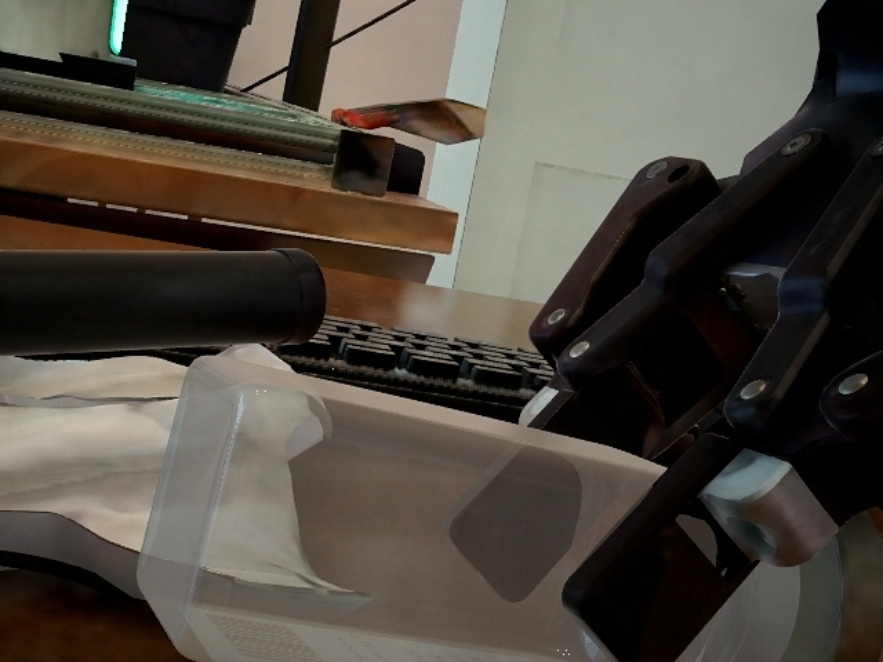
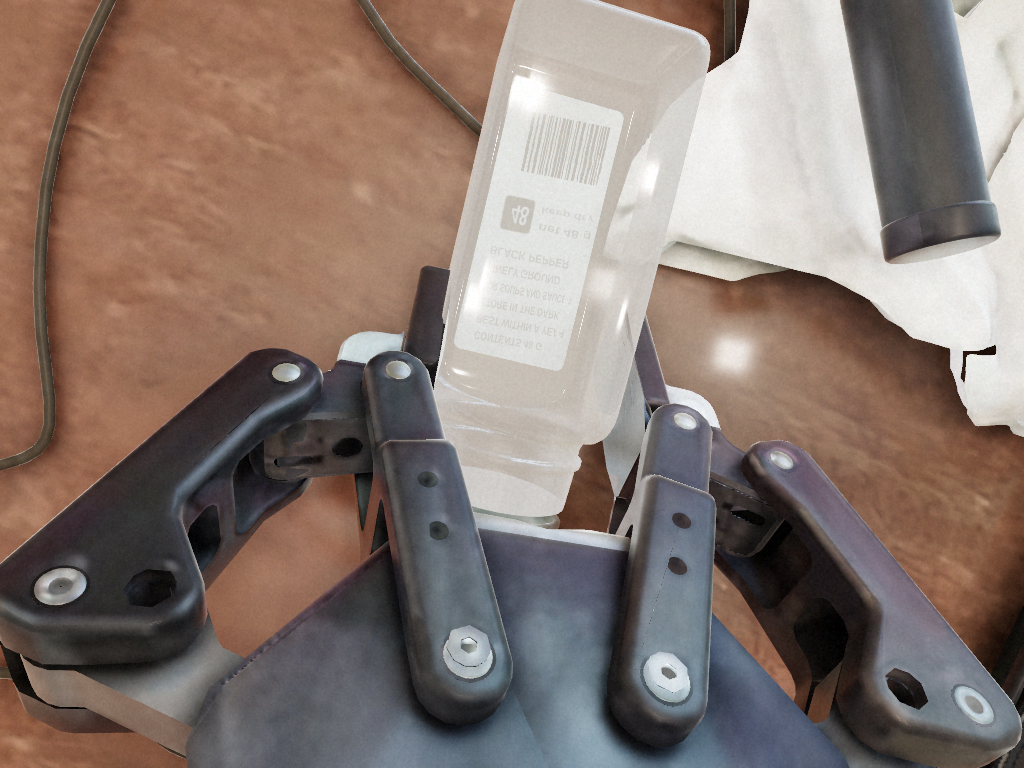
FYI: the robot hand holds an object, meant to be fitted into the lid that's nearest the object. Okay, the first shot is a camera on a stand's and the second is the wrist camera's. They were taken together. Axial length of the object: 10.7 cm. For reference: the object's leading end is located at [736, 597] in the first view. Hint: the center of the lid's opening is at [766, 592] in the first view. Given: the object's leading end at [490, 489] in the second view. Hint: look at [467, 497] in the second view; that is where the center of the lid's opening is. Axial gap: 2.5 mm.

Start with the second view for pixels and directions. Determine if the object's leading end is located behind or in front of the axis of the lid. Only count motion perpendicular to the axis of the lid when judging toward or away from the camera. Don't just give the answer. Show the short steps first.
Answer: The second view: leading end at [490, 489], lid at [467, 497]
The first view: leading end at [736, 597], lid at [766, 592]
Let g be the gap along the axis, d the offset away from the second view's camera, and s the offset to the right in the second view
s ≈ 4.8 mm
In the second view it looks 3.0 mm out along the axis: 0.99 g + 0.15 d = 3.0
In the first view it looks 1.1 mm across the axis (down is positive): 0.93 d - 0.37 s = 1.1
Solving: g = 2.6 mm, d = 3.1 mm
Answer: Behind

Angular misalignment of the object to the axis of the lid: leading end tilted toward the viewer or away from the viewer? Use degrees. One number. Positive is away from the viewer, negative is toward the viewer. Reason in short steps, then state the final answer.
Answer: If it were straight, the object would be seen about 82° from end-on
It's seen about 76° from end-on
Its rear end leans 82 - 76 = 6° toward the viewer, so its leading end points away from the viewer
Answer: +6

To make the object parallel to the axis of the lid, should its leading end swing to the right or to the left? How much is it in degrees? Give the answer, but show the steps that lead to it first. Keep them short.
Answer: Leading end at [490, 489]
50 mm back along its center line: [539, 286]
If it were straight, that would be at [540, 288]
The difference has a component of 1.3 px to the left
At about 4.2 px/mm, that's 1.3 / 4.2 = 0.3 mm
Its rear end leans asin(0.3 / 50) = 0° that way
Answer: 0°

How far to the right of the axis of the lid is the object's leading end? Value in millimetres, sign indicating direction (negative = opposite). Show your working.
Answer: Leading end at [490, 489], lid at [467, 497]
Gap along the axis ≈ 2.5 mm
Pushed straight in, it lands at [487, 499]
Its miss has a component of 20.3 px to the right
Scale that way ≈ 4.19 px/mm
Offset = 20.3 / 4.19 = 4.8 mm
Answer: +4.8
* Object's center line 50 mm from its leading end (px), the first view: [501, 553]
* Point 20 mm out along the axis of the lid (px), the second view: [488, 414]
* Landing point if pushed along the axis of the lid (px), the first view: [747, 597]

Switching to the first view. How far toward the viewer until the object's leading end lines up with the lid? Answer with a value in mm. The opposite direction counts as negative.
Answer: +5.7
